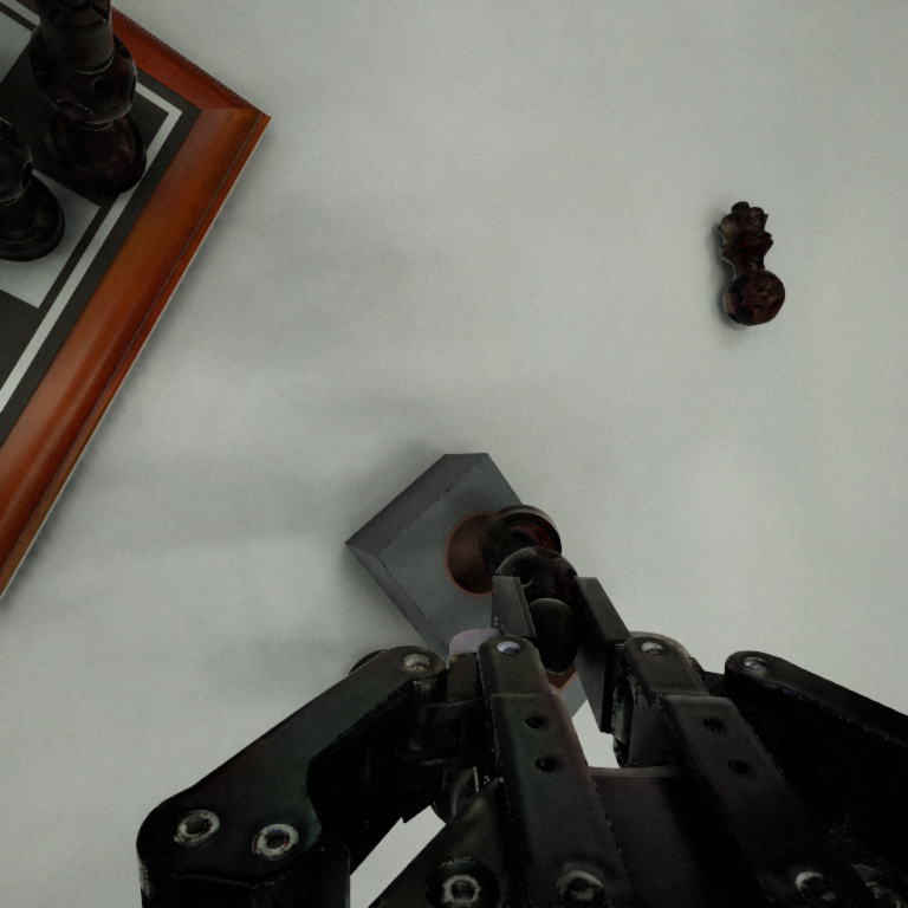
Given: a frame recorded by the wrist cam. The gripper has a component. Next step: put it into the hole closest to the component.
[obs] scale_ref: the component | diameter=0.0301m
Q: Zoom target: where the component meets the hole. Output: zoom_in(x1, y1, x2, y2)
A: zoom_in(388, 320, 908, 840)
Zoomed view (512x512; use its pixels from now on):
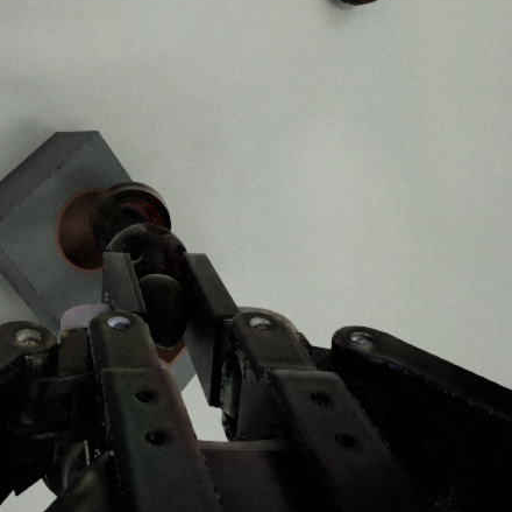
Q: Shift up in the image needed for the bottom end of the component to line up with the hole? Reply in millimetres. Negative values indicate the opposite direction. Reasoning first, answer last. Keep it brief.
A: Leading end at (129, 219), hole at (93, 230)
Gap along the axis ≈ 18.2 mm
Pushed straight in, it lands at (104, 214)
Its miss has a component of 18.4 px up in the image
Scale that way ≈ 2.51 px/mm
Offset = 18.4 / 2.51 = 7.3 mm
=> -7.3
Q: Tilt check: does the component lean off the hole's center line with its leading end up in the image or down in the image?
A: up
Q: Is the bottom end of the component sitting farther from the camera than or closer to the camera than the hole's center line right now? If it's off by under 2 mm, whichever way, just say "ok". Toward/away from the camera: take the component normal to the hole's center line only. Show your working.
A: Leading end at (129, 219), hole at (93, 230)
Gap along the axis ≈ 18.2 mm
Pushed straight in, it lands at (104, 214)
Its miss has a component of 7.7 px farther from the camera
Scale that way ≈ 2.15 px/mm
Offset = 7.7 / 2.15 = 3.6 mm
=> farther
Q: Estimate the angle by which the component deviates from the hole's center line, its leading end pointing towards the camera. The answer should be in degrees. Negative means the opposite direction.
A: -22
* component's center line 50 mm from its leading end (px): (150, 272)
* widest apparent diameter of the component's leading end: 80 px
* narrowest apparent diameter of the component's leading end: 76 px
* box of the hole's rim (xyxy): [58, 191, 125, 269]
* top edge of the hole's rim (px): (101, 192)
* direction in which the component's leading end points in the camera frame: [-0.02, -0.17, 0.99]
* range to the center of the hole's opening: 24.4 cm
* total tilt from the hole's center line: 27 degrees
